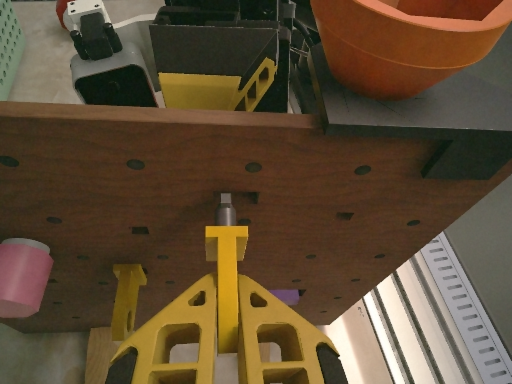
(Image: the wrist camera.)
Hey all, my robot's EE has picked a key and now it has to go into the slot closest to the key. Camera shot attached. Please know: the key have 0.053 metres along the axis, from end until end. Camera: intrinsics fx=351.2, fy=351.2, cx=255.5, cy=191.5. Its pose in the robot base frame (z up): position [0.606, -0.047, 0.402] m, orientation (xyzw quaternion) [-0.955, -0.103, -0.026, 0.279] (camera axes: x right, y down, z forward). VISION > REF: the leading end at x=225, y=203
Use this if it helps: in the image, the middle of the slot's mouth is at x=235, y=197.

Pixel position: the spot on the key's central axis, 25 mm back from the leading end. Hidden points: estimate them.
x=226, y=267
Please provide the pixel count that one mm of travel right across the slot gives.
2.5
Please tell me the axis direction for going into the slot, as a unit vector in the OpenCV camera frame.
[-0.05, -0.84, 0.54]
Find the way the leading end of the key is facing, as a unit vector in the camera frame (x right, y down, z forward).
[-0.06, -0.87, 0.49]
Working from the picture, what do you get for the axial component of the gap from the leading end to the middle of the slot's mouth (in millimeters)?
4.6
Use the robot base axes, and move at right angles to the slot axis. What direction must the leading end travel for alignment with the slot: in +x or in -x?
+x
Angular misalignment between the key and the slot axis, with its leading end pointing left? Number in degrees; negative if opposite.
1
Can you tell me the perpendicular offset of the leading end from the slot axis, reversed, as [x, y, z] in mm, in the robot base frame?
[4.3, 0.9, -3.1]
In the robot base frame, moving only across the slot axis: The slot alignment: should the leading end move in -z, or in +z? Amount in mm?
3.1 mm -z
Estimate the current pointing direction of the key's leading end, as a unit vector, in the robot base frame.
[-0.24, 0.97, 0.03]
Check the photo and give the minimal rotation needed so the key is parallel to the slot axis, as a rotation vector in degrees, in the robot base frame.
[-3, -1, -1]
